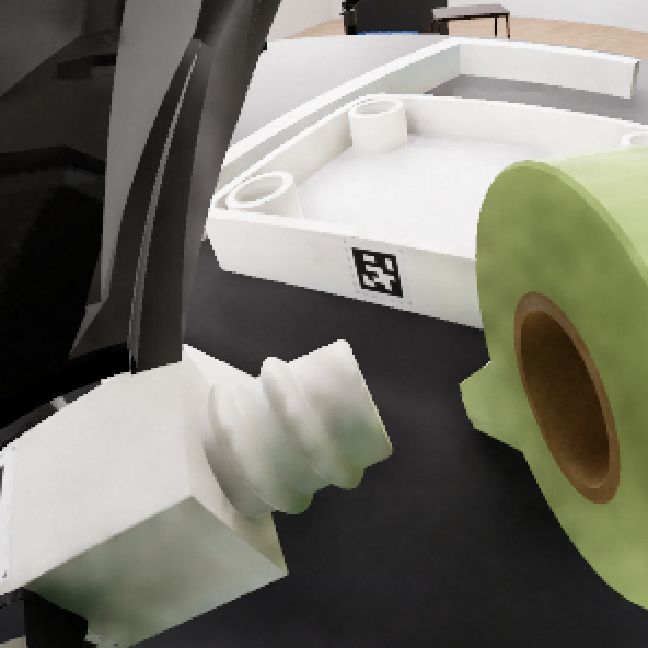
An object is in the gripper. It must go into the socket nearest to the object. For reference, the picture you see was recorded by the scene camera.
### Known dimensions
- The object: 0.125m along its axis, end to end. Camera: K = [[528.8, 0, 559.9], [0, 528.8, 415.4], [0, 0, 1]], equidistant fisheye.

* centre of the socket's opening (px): (560, 400)
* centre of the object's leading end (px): (369, 395)
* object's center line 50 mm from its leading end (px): (119, 518)
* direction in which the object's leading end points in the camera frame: [0.87, -0.41, 0.29]
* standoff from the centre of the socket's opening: 27 mm
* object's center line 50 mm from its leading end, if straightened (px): (108, 499)
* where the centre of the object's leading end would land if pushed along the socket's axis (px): (522, 343)
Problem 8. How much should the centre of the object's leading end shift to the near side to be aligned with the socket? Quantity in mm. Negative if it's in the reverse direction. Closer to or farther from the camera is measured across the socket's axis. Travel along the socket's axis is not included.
+9
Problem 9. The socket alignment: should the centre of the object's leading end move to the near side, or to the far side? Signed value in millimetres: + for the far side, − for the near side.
-9
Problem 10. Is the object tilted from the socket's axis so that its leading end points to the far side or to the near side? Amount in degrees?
near side, 1 degree
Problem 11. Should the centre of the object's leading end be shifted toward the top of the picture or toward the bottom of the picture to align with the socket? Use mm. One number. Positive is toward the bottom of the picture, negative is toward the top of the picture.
+11
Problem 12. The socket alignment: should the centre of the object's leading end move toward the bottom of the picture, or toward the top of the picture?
down
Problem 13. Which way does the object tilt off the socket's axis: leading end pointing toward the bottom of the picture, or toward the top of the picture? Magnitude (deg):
up, 4 degrees
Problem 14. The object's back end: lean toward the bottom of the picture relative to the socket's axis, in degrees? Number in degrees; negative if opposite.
+4
